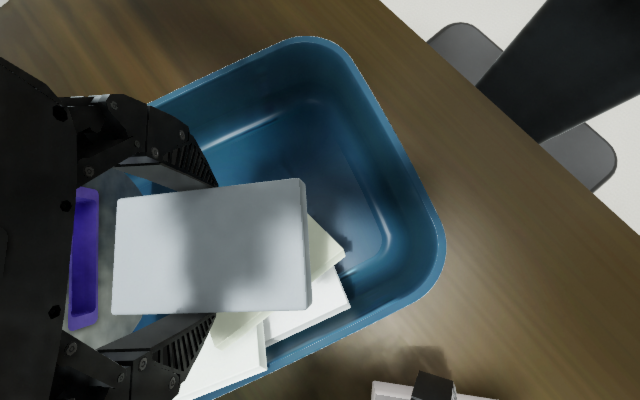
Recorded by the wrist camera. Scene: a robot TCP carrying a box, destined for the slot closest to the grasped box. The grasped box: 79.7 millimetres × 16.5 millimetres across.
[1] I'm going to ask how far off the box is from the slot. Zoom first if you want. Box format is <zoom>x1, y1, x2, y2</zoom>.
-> <zoom>0, 30, 370, 400</zoom>
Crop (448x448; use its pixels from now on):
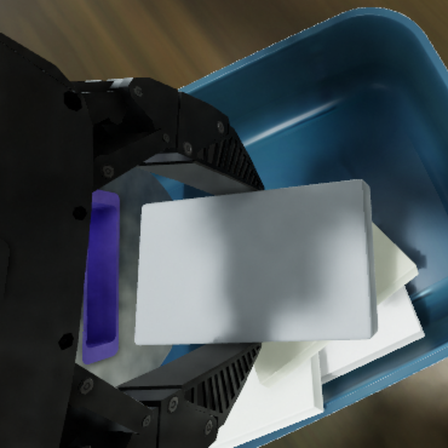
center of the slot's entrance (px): (102, 272)
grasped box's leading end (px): (148, 271)
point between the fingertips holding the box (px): (249, 264)
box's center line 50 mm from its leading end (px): (223, 266)
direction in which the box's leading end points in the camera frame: [-0.98, 0.10, 0.18]
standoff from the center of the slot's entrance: 24.0 mm
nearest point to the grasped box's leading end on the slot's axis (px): (141, 267)
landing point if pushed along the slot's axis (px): (110, 276)
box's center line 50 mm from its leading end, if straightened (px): (229, 261)
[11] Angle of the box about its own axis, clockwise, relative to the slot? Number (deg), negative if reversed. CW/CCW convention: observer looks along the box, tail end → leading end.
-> +0.6
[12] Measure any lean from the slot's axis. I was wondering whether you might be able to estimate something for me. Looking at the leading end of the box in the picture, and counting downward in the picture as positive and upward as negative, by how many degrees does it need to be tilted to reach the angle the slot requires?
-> +2.6°
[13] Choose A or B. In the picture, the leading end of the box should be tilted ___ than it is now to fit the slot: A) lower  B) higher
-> A
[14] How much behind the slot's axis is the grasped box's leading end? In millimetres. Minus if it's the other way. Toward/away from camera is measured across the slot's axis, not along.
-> +5.0
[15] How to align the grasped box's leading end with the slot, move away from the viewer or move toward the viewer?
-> toward
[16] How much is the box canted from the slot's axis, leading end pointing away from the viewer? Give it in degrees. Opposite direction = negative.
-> +6.3
